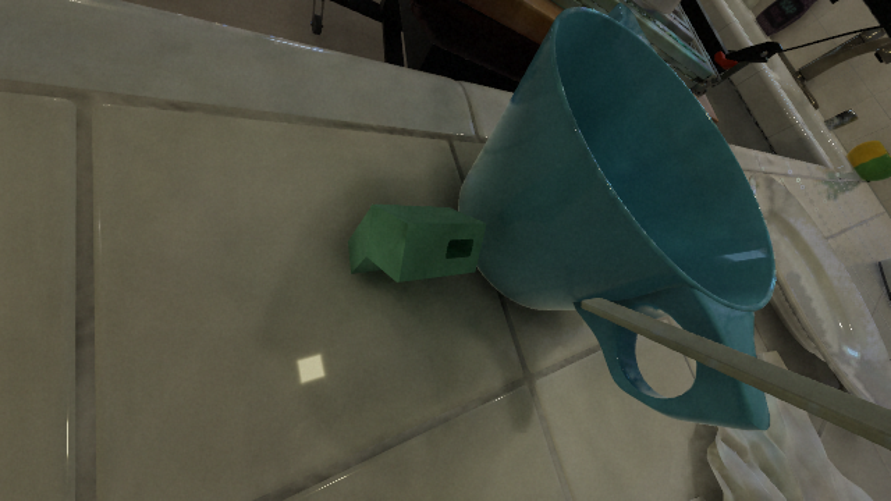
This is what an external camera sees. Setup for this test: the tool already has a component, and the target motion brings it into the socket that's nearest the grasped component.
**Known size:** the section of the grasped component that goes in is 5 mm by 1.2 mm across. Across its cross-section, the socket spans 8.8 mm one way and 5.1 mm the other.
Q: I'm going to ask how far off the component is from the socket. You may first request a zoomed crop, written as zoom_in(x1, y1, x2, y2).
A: zoom_in(390, 111, 780, 501)
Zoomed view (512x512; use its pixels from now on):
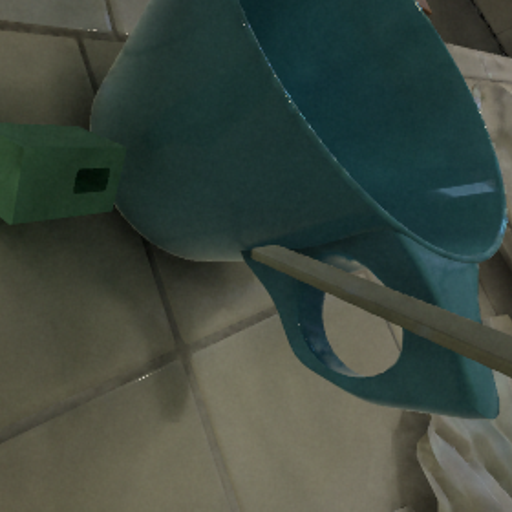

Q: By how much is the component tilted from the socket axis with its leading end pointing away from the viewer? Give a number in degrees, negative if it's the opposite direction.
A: +26

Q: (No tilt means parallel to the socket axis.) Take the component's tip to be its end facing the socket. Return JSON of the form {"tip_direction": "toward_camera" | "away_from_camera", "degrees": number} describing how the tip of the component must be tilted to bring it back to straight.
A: {"tip_direction": "toward_camera", "degrees": 26}

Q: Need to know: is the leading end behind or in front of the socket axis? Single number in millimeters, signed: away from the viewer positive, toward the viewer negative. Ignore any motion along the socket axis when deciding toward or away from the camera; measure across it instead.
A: +0.5
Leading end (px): [263, 250]
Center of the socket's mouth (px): [92, 180]
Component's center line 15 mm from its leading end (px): [363, 294]
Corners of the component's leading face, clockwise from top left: [248, 248], [277, 244], [277, 252], [248, 257]
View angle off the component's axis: 44 deg
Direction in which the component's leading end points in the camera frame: [-0.28, -0.15, 0.95]
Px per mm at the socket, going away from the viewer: 3.5

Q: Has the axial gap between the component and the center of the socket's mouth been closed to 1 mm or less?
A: No
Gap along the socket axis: 34.5 mm
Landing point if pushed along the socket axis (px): [100, 168]
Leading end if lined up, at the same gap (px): [251, 268]
